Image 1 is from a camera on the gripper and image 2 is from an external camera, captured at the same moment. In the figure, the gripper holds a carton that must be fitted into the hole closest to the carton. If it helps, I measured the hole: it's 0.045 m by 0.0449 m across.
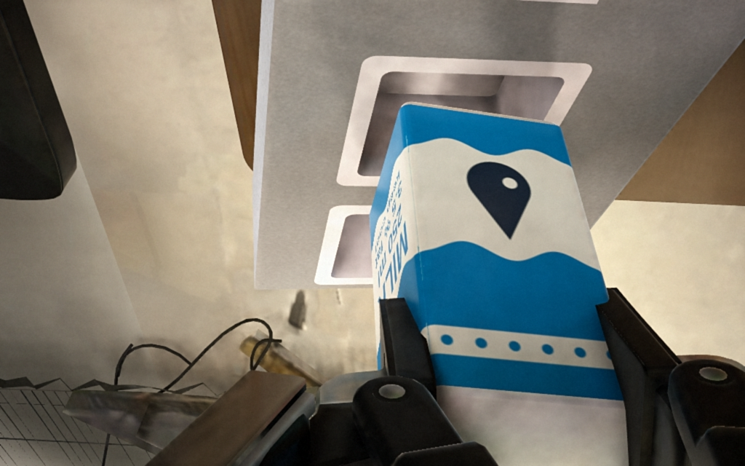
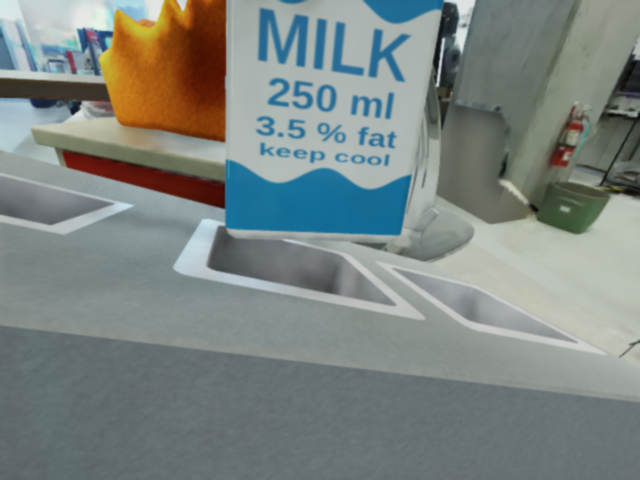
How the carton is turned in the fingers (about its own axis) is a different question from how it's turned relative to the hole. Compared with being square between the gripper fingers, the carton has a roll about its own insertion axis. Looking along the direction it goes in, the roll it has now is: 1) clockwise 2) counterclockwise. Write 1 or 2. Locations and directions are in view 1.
1
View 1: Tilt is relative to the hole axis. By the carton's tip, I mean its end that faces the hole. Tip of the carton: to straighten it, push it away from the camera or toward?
Toward
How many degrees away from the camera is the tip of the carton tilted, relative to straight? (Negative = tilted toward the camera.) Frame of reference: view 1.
14°
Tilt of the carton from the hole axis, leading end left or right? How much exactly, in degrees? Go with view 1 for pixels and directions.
0°
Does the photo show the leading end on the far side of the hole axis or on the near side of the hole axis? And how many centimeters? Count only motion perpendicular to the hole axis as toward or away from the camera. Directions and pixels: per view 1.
Near side, 0.04 cm
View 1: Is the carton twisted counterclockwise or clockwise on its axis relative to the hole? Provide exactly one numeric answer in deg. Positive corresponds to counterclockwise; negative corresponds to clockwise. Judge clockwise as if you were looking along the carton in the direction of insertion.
-3
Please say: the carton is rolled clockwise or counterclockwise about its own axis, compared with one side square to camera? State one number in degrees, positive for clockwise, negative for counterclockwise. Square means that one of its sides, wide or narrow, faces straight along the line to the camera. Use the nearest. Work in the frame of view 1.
22
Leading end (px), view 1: (459, 167)
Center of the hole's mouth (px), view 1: (454, 130)
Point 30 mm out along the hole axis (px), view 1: (471, 233)
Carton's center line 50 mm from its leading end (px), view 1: (485, 333)
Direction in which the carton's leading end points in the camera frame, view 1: [-0.04, -0.75, 0.66]
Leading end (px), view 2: (305, 221)
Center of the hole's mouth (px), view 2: (294, 259)
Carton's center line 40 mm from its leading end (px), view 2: (320, 57)
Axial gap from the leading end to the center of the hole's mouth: 1.14 cm
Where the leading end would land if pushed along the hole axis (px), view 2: (294, 259)
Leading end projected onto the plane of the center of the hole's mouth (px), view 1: (453, 129)
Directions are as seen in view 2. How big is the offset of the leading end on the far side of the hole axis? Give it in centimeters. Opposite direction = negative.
-0.04
